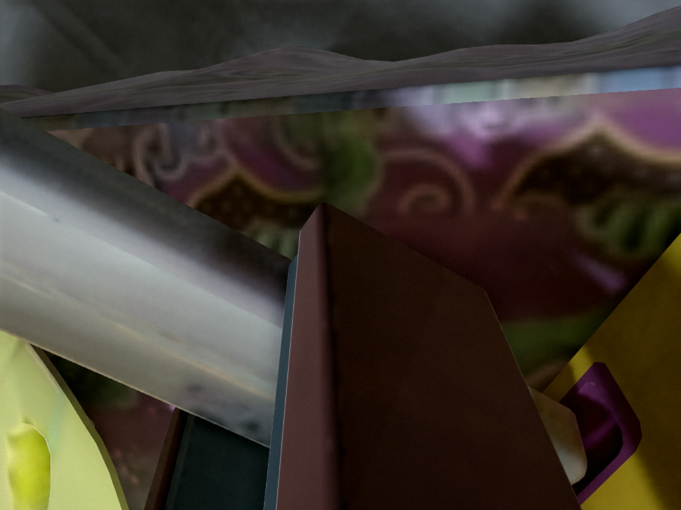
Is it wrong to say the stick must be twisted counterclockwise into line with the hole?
No
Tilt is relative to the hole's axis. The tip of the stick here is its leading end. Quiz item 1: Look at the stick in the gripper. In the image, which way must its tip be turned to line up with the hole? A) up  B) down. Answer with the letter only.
A
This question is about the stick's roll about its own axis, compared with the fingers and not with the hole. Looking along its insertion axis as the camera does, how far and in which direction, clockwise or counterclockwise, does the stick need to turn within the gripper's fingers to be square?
It needs to turn 5° counterclockwise in the fingers.
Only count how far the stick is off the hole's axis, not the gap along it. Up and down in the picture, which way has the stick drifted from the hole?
Down
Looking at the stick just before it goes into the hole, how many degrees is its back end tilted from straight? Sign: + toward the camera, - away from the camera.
+2°
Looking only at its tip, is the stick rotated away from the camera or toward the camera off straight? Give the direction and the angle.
Away from the camera, 2°
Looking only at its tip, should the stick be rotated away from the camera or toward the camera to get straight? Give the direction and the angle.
Toward the camera, 2°
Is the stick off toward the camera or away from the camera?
away from the camera
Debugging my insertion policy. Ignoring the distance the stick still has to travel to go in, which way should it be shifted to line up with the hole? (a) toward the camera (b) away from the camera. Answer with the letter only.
a
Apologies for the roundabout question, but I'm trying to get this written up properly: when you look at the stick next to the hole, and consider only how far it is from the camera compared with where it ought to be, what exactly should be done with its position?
Move it closer to the camera
